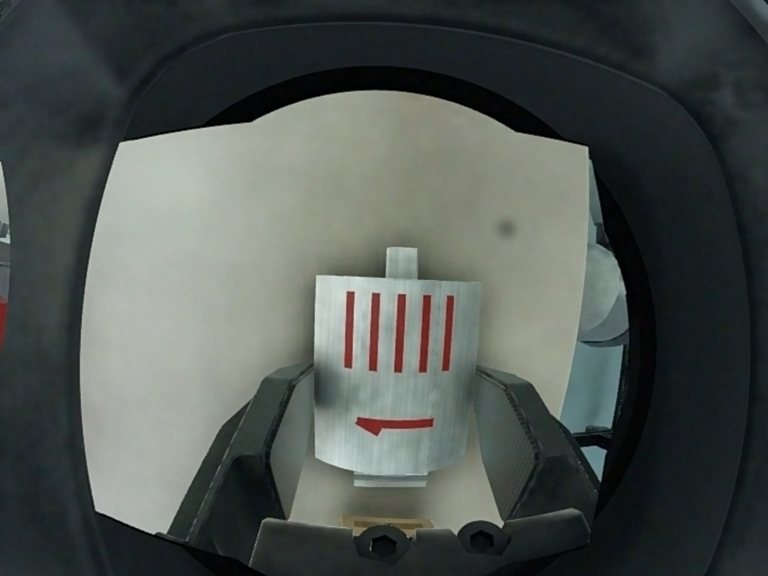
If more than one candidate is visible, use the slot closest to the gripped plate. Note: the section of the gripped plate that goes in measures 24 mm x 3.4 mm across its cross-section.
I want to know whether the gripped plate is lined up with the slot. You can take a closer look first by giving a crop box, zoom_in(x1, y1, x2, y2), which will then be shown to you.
zoom_in(150, 170, 530, 550)
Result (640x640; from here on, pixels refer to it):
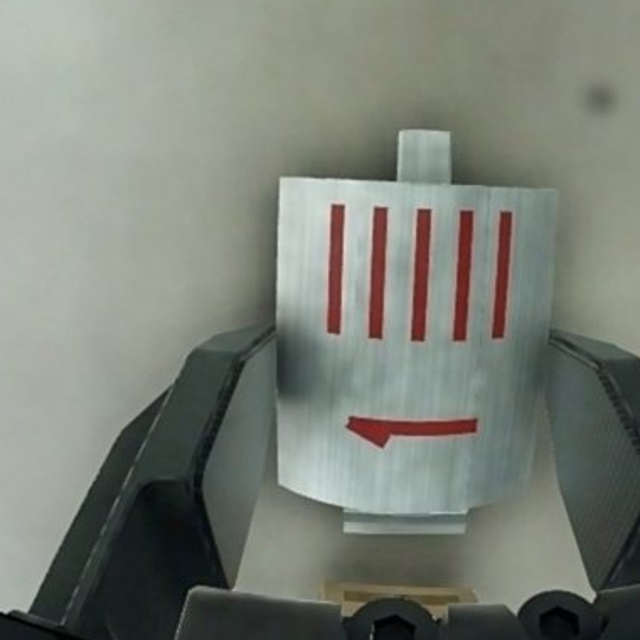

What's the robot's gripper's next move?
Swing the gripped plate's rear end 5.0° right and 7.8° away from the camera, pivoting on its leading end. Twist it 4.2° counterclockwise, as seen from its rear end. Shift the gripped plate 2.4 mm right. Then push it straight in.

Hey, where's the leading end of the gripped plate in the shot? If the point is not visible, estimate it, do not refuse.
(404, 529)

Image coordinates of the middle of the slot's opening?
(402, 599)

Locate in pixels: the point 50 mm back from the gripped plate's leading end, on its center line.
(418, 289)

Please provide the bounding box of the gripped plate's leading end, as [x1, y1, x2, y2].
[343, 523, 465, 533]

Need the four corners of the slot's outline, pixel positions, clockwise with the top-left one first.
(344, 590), (456, 595), (460, 605), (345, 600)

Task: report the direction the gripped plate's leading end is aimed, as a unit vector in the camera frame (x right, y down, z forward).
[-0.04, 1.00, 0.03]

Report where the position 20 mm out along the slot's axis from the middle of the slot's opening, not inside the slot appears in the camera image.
(418, 520)

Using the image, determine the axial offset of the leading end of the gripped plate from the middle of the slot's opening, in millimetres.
17.3 mm

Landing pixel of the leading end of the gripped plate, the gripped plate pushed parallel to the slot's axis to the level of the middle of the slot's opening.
(391, 596)
